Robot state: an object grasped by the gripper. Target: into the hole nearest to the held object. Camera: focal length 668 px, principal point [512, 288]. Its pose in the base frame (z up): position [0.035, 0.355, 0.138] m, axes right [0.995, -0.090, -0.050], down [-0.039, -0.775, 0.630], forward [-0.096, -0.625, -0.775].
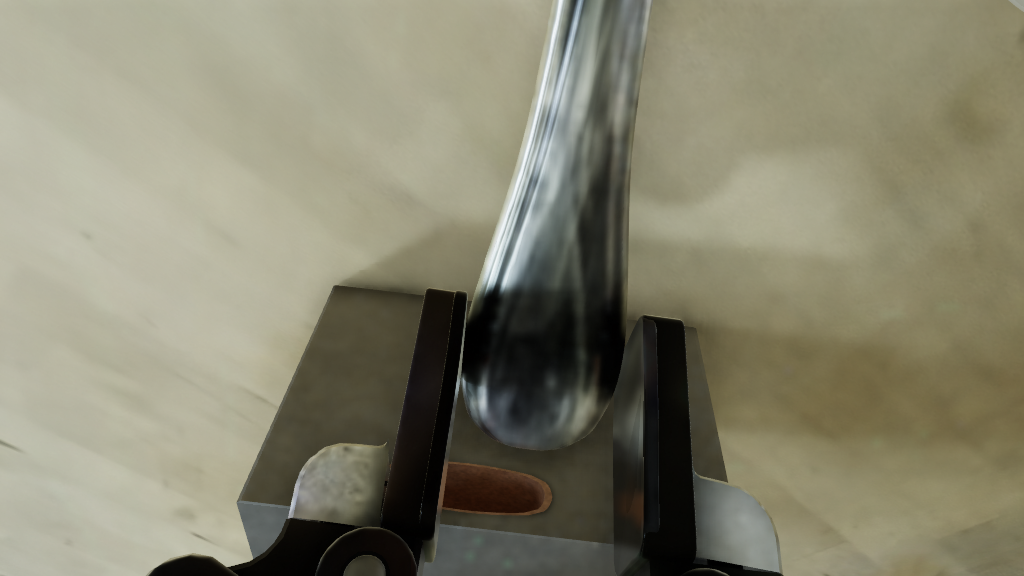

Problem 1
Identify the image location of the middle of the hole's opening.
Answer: [466, 487]
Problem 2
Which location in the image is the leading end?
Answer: [525, 444]
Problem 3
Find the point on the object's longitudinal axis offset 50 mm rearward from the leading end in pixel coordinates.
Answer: [567, 212]
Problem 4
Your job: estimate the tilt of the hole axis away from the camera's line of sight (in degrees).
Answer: 34°
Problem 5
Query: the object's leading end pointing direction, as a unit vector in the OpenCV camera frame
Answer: [-0.12, 0.84, 0.53]
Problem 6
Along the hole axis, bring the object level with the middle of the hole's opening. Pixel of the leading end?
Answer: [519, 484]
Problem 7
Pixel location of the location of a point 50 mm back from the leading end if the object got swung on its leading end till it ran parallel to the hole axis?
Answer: [561, 232]
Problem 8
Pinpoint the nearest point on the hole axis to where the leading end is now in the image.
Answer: [469, 447]
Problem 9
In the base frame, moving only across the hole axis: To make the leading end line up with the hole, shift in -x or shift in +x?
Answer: -x
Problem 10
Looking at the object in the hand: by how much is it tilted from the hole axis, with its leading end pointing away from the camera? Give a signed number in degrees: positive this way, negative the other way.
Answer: -7
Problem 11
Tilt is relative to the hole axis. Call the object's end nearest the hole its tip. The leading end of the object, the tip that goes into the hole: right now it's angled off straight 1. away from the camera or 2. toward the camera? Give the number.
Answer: 2
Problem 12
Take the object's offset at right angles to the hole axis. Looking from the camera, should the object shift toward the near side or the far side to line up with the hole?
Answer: Near side
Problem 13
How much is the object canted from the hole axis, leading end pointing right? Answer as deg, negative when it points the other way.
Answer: -1
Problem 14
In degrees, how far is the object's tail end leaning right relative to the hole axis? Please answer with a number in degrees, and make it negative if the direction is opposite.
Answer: +1
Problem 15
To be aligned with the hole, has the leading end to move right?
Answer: No
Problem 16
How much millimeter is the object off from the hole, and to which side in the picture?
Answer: 11 mm to the right
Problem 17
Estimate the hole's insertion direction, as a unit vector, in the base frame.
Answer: [-0.18, -0.98, 0.00]
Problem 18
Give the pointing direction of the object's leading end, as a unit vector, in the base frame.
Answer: [-0.20, -0.97, 0.13]
